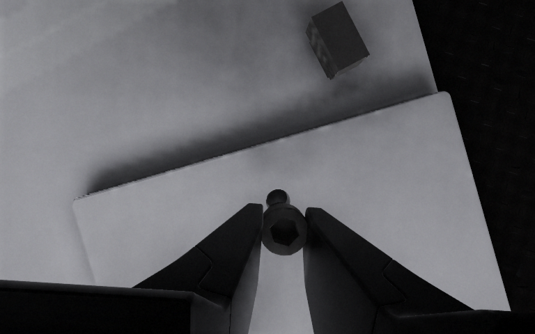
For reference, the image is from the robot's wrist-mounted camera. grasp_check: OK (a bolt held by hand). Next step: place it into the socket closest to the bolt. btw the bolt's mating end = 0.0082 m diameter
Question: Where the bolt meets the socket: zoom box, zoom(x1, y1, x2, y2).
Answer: zoom(220, 170, 320, 270)
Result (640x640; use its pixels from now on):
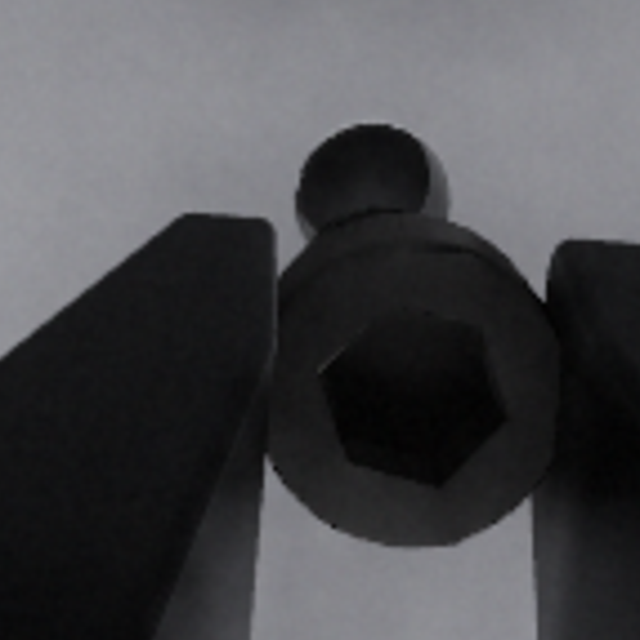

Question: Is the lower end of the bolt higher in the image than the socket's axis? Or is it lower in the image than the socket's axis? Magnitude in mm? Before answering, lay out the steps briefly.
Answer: Leading end at (374, 284), socket at (372, 199)
Gap along the axis ≈ 19.2 mm
Pushed straight in, it lands at (355, 240)
Its miss has a component of 40.7 px toward the bottom of the picture
Scale that way ≈ 16.77 px/mm
Offset = 40.7 / 16.77 = 2.4 mm
=> lower, 2.4 mm

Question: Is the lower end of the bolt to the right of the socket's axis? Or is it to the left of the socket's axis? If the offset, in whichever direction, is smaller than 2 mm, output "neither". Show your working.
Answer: Leading end at (374, 284), socket at (372, 199)
Gap along the axis ≈ 19.2 mm
Pushed straight in, it lands at (355, 240)
Its miss has a component of 16.7 px to the left
Scale that way ≈ 16.9 px/mm
Offset = 16.7 / 16.9 = 1.0 mm
=> neither

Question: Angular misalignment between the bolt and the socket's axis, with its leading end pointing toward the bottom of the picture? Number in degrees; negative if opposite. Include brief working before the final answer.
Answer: Leading end at (374, 284)
20 mm back along its center line: (400, 356)
If it were straight, that would be at (401, 346)
The difference has a component of 10.7 px toward the bottom of the picture
At about 22.76 px/mm, that's 10.7 / 22.76 = 0.5 mm
Its rear end leans asin(0.5 / 20) = 1° that way, so its leading end points toward the top of the picture
=> -1
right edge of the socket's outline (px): (449, 199)
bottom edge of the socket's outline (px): (372, 275)
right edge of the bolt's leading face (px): (455, 283)
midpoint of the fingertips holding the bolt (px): (370, 342)
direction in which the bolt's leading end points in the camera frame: [-0.03, -0.04, 1.00]
